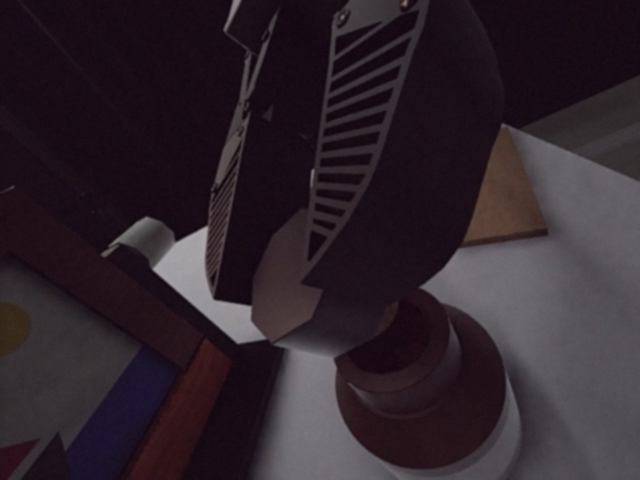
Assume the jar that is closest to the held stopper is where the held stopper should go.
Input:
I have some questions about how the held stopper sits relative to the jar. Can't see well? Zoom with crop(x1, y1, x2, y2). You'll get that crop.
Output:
crop(200, 150, 510, 460)
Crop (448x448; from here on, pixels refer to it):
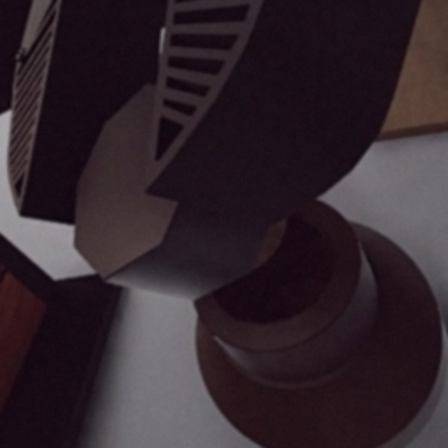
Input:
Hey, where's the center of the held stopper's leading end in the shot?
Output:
(245, 220)
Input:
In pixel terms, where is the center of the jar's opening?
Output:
(267, 260)
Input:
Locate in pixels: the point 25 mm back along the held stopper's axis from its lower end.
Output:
(146, 179)
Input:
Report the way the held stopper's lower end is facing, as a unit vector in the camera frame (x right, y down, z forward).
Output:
[0.74, 0.39, 0.55]
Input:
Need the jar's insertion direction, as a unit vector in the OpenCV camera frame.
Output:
[0.48, 0.73, 0.48]
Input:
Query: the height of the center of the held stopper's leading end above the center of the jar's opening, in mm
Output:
7.5 mm
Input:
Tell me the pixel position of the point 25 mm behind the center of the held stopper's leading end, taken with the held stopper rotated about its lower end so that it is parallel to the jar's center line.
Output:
(185, 126)
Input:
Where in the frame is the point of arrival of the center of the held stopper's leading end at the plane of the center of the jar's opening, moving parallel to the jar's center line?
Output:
(260, 243)
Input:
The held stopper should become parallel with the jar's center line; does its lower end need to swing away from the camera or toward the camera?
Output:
toward
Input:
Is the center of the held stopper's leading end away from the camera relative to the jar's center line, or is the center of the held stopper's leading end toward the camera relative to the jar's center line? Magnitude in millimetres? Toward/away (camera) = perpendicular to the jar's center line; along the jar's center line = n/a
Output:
away, 4.4 mm
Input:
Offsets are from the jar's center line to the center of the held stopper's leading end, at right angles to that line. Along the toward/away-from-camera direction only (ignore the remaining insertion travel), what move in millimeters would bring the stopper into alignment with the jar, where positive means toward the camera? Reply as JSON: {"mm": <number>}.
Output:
{"mm": 4.4}
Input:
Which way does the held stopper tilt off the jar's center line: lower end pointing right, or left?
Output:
right
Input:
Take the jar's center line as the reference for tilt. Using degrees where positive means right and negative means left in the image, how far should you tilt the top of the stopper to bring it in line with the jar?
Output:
23°
